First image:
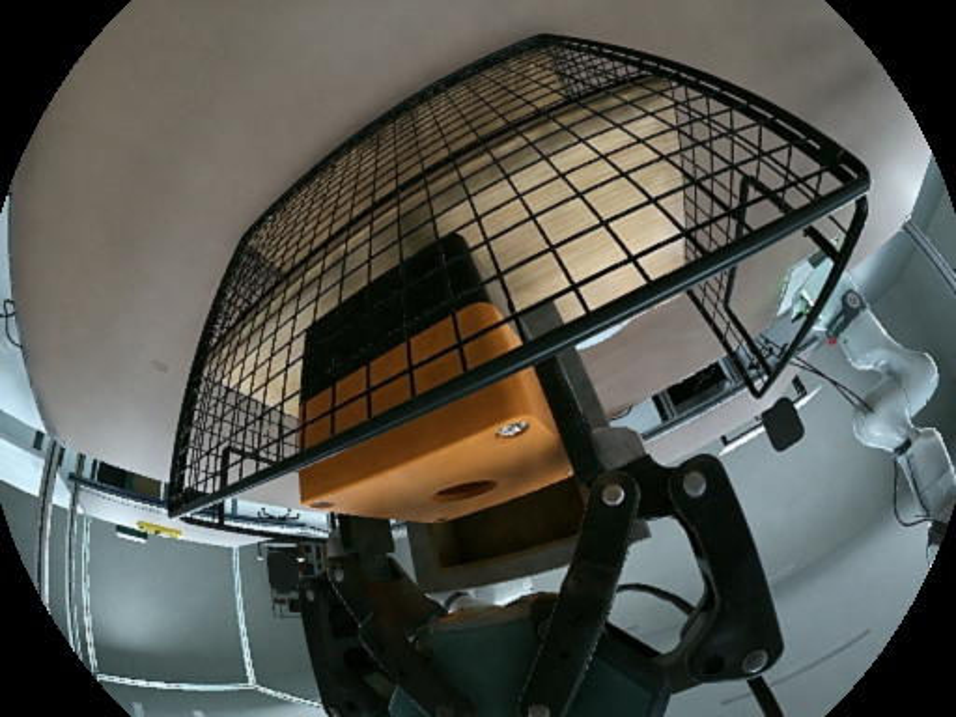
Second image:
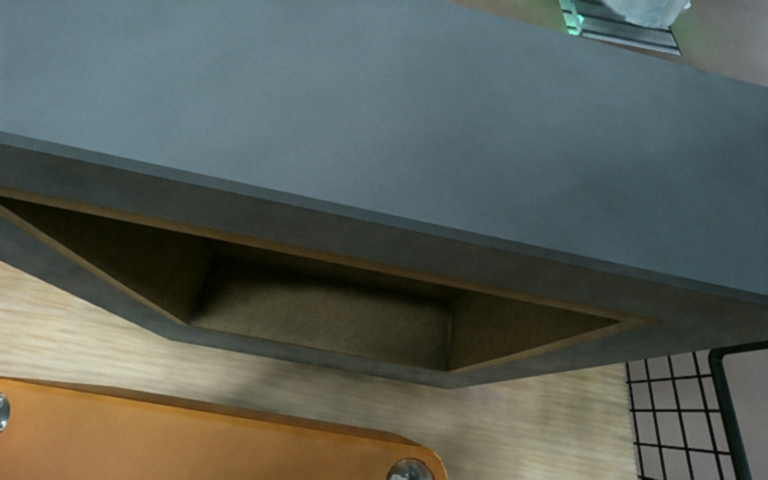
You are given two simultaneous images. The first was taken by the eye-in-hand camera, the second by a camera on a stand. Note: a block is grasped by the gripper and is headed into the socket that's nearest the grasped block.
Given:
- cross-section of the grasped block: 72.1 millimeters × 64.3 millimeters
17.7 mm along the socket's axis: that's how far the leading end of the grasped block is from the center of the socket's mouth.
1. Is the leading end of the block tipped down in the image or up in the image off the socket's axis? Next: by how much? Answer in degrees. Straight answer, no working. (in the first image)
0°

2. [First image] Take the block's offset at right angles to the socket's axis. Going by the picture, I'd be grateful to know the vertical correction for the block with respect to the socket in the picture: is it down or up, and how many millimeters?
Down, 22 mm

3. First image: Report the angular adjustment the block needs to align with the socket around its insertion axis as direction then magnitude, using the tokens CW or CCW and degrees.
CW 2

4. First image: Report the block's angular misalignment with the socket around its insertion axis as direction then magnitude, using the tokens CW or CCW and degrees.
CCW 2
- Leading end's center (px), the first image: (489, 432)
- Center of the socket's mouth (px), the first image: (493, 484)
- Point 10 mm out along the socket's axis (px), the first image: (484, 482)
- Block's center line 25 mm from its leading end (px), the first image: (462, 416)
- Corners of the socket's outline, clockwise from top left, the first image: (418, 445), (545, 392), (592, 528), (441, 568)
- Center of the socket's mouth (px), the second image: (322, 323)
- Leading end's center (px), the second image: (255, 409)
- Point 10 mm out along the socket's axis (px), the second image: (311, 375)
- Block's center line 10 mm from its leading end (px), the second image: (241, 460)
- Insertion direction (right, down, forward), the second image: [0.15, -0.89, 0.44]
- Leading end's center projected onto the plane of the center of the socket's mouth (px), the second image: (277, 331)
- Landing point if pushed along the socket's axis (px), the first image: (504, 441)
